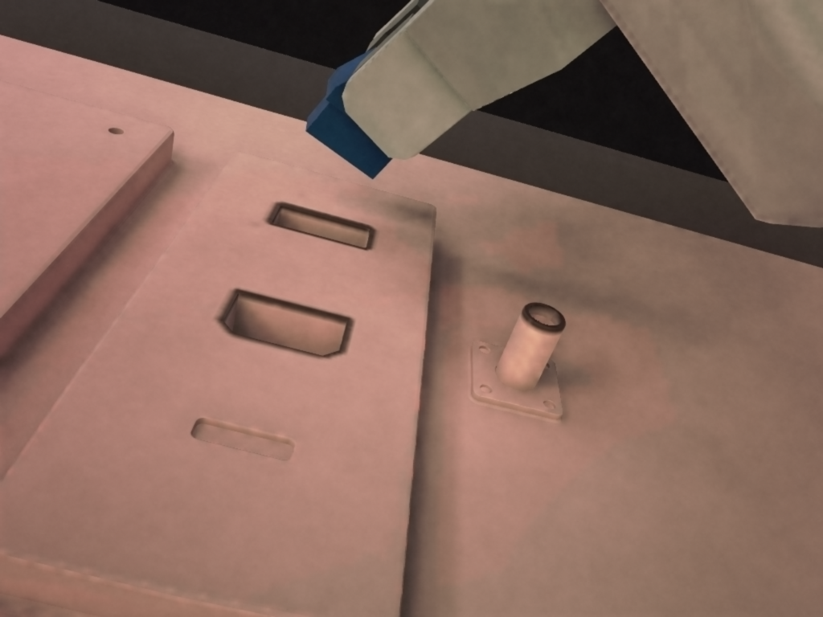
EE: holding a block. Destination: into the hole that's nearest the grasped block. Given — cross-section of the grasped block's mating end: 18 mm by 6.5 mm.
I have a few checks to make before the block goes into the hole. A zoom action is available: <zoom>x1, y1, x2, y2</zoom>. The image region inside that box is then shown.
<zoom>230, 80, 440, 290</zoom>
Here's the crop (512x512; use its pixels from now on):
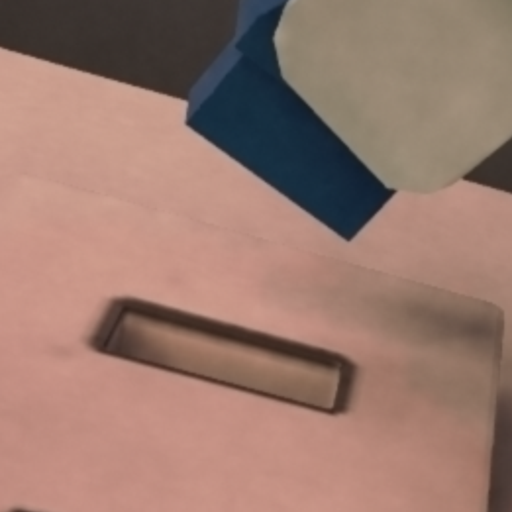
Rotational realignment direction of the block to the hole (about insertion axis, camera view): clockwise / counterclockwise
clockwise
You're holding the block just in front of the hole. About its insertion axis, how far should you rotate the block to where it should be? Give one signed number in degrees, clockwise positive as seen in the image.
+10°
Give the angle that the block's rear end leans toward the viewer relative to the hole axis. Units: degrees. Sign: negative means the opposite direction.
3
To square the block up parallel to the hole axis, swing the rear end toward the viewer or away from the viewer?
Away
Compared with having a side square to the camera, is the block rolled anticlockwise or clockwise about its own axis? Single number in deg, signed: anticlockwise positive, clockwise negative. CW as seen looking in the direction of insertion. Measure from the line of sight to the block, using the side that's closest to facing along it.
18
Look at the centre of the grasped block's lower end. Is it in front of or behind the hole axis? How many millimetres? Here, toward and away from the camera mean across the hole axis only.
Behind, 7 mm
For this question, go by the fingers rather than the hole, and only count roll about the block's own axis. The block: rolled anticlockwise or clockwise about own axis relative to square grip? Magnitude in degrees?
Anticlockwise, 12°
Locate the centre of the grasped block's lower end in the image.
(270, 167)
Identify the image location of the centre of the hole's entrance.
(226, 355)
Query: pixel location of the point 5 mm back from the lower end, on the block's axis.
(306, 126)
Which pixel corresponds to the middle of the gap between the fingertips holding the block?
(354, 64)
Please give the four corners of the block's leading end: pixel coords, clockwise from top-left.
(188, 89), (349, 206), (350, 243), (184, 125)
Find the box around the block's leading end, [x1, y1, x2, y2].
[184, 89, 350, 243]
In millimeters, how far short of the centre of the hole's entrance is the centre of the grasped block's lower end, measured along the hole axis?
15 mm
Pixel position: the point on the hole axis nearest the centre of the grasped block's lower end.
(262, 201)
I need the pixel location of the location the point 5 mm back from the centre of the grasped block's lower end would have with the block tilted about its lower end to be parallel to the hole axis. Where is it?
(282, 113)
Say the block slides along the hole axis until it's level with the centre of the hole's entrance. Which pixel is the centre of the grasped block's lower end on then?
(236, 317)
